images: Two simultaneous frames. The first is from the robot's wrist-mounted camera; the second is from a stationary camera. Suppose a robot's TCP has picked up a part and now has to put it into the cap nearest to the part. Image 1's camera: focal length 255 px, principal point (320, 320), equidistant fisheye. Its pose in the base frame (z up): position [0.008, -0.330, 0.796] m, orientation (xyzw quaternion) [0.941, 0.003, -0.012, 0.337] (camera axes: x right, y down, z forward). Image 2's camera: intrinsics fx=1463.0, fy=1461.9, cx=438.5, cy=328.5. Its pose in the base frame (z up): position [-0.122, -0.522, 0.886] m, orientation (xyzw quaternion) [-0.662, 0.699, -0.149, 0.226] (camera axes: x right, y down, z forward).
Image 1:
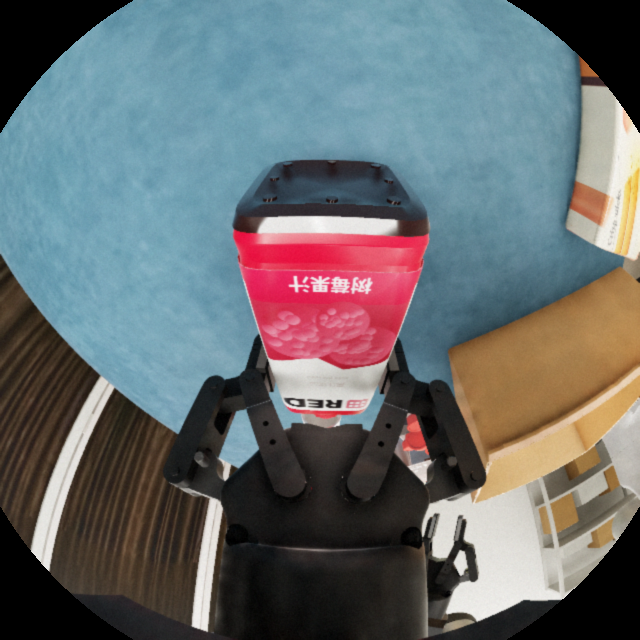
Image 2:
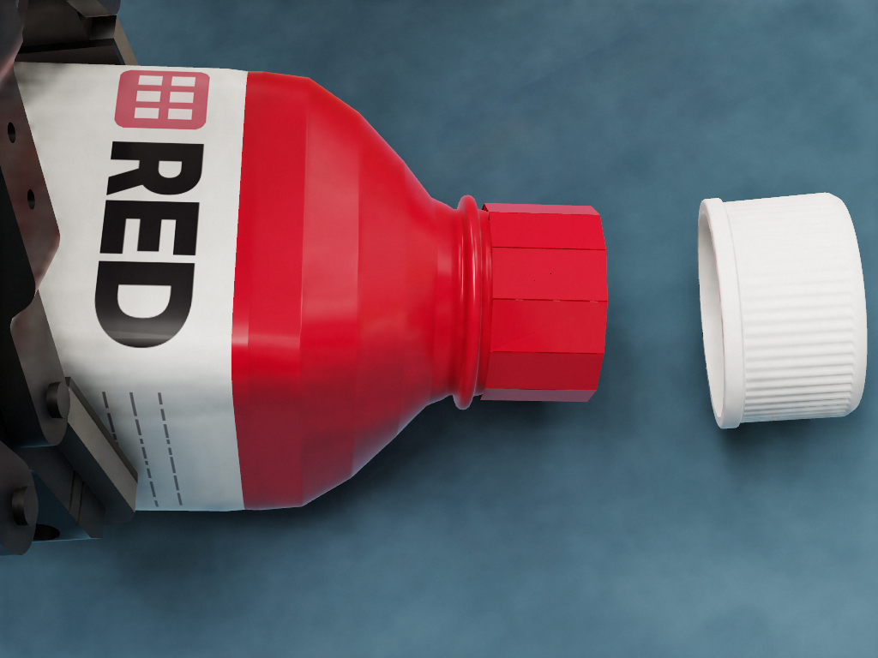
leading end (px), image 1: (325, 401)
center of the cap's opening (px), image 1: (321, 412)
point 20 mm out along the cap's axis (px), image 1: (321, 401)
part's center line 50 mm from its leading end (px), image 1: (326, 376)
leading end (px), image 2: (589, 303)
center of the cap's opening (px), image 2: (710, 314)
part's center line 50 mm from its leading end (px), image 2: (295, 297)
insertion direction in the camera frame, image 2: [0.99, -0.08, -0.09]
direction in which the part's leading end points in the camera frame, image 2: [1.00, 0.02, 0.07]
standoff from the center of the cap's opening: 20.0 mm
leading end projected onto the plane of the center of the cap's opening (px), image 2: (707, 294)
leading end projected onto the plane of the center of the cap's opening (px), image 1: (325, 412)
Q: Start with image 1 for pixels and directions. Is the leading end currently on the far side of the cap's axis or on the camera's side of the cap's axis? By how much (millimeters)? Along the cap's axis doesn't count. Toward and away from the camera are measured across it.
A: 0.0 mm
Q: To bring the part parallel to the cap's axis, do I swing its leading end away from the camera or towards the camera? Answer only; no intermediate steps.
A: towards
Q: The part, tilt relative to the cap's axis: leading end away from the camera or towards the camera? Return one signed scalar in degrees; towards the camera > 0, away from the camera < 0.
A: -11
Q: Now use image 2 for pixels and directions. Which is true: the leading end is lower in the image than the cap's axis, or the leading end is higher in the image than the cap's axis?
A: higher
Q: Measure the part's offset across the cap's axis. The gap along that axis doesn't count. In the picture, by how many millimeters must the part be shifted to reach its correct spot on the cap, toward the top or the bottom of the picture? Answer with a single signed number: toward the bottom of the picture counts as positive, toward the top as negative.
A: +3.4 mm
